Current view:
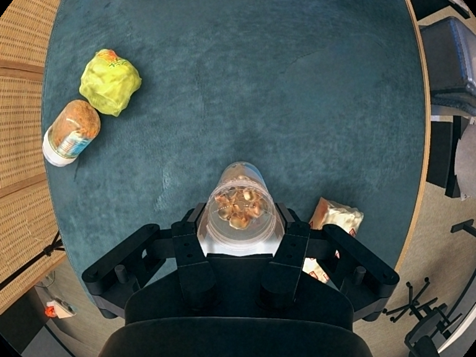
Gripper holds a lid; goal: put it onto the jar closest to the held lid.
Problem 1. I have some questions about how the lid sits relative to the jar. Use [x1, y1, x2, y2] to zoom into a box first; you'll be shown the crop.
[160, 120, 320, 280]
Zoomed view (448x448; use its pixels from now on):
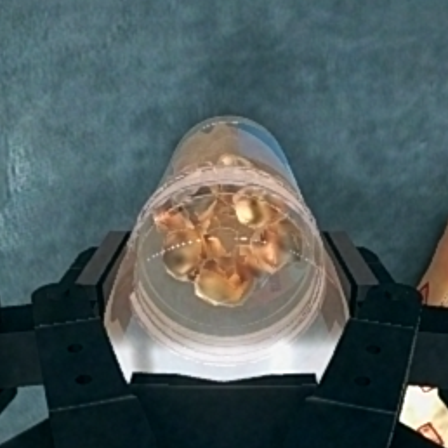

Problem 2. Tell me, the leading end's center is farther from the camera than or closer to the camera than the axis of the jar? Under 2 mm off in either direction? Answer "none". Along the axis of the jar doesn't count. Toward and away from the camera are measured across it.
none

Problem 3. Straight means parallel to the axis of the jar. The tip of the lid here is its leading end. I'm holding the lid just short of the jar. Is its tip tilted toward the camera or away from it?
Toward the camera.

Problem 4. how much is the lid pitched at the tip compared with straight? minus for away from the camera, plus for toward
+6°

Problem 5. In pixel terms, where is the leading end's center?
(226, 306)

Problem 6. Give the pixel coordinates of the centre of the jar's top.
(225, 280)

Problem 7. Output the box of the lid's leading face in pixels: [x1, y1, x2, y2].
[114, 203, 339, 387]

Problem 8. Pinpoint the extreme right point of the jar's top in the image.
(329, 282)

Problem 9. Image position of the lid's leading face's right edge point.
(338, 306)

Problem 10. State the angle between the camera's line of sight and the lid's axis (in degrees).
35°

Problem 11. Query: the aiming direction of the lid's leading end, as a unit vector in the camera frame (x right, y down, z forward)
[0.01, -0.34, 0.94]

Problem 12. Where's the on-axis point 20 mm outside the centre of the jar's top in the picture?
(223, 318)

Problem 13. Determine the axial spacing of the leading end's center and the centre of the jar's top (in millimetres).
13 mm

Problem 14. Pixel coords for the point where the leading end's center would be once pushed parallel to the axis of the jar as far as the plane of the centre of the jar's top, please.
(227, 282)

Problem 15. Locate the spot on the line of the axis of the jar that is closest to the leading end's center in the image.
(224, 304)

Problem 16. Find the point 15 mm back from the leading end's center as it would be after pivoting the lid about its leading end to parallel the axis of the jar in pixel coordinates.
(226, 338)

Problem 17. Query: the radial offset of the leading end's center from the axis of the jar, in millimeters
1 mm
